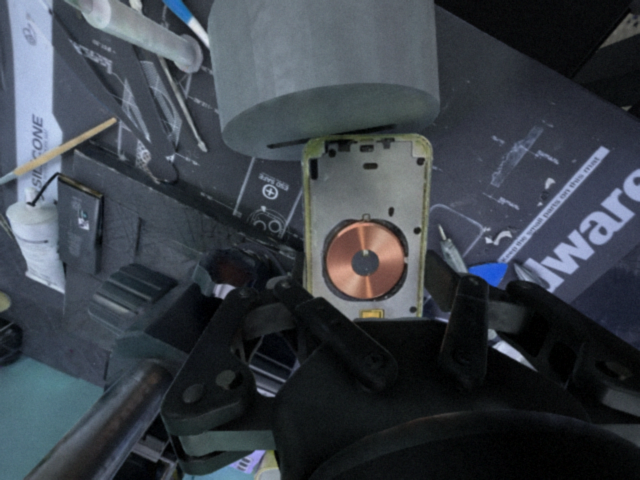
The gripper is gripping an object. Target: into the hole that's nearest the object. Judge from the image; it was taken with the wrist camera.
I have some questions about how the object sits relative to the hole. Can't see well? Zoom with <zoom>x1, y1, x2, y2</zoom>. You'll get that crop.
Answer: <zoom>250, 30, 580, 360</zoom>
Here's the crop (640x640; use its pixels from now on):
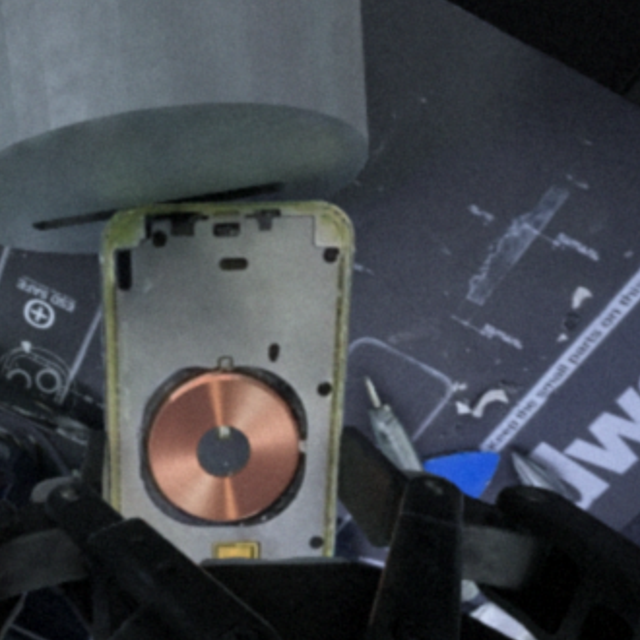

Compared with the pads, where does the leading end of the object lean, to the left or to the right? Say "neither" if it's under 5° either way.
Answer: neither

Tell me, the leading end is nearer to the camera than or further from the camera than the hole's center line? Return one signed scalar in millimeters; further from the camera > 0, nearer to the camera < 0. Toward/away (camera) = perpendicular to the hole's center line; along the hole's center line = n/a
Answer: -3

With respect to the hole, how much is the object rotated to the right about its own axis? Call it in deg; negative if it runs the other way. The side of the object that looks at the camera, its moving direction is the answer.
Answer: 9

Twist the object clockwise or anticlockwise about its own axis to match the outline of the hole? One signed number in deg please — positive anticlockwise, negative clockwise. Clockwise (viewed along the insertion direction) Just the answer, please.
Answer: 9

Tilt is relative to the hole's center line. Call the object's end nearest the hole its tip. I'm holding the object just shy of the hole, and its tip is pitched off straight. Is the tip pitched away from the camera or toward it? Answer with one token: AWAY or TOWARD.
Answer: TOWARD

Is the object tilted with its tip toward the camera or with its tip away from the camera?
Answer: It's tilted 5° with its tip toward the camera.
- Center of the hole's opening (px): (153, 207)
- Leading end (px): (227, 203)
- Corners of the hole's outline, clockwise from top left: (27, 223), (287, 180), (282, 191), (39, 231)
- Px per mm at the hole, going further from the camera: 1.0
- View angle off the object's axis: 79°
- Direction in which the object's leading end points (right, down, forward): [-0.02, -0.98, -0.20]
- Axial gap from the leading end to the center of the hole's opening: 3 mm
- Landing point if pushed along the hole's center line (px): (226, 193)
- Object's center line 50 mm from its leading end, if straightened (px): (241, 372)
